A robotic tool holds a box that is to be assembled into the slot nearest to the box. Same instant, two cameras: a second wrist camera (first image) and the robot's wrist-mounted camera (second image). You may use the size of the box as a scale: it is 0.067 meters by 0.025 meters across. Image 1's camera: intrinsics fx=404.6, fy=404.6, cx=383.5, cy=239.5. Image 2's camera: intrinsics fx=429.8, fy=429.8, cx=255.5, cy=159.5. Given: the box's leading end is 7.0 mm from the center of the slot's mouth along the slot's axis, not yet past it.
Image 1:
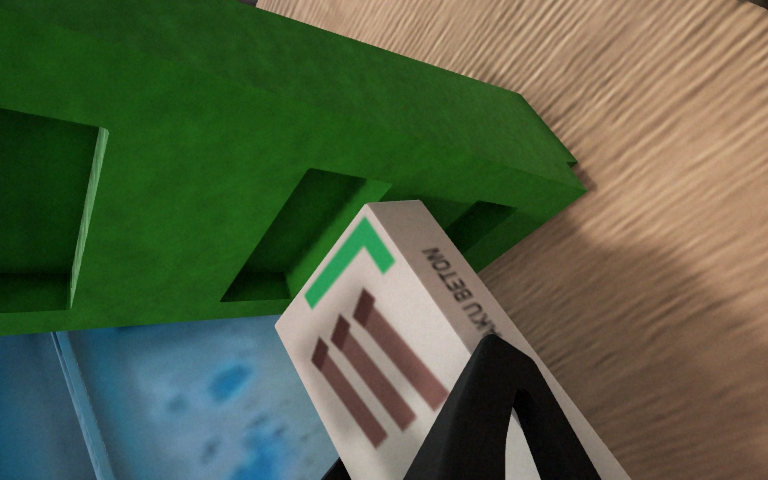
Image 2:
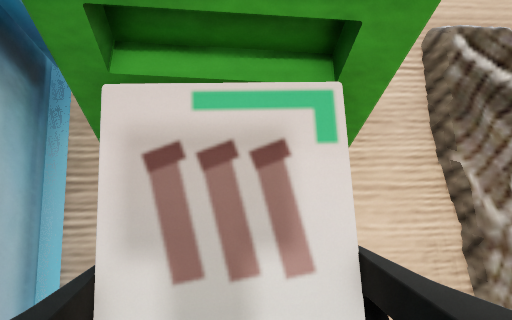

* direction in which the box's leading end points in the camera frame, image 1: [-0.52, -0.77, 0.36]
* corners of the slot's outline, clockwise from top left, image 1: (308, 167), (393, 183), (292, 298), (218, 302)
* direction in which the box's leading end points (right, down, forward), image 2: [-0.05, -0.97, 0.23]
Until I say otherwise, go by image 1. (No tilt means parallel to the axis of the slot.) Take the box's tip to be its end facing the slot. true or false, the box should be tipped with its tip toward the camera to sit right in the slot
false
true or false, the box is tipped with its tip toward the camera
true
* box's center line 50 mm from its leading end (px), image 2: (229, 266)
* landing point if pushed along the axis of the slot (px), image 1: (335, 249)
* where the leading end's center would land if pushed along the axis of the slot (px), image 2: (225, 79)
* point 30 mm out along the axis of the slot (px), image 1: (324, 333)
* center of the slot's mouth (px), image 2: (224, 49)
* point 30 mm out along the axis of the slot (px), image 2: (220, 144)
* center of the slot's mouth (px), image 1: (298, 248)
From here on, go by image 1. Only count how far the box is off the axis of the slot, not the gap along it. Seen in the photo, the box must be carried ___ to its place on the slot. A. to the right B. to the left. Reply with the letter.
B
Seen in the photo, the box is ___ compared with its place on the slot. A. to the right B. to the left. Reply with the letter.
A
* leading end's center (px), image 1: (341, 266)
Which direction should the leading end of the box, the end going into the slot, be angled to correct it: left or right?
right
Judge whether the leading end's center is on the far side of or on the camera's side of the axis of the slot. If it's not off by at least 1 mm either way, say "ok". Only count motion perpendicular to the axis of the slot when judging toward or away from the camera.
far side
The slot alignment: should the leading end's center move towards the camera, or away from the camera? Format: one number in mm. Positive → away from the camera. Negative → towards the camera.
-8.4
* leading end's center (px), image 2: (224, 98)
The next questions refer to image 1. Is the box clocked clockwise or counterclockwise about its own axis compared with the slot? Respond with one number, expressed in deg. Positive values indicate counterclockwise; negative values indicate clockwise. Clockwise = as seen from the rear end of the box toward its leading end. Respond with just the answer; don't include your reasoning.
0
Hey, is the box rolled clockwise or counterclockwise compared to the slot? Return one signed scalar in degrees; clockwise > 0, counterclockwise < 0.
0
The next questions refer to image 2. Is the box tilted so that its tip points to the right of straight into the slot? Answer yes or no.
no
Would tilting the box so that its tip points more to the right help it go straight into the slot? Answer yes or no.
yes
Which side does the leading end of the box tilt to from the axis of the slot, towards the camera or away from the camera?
towards
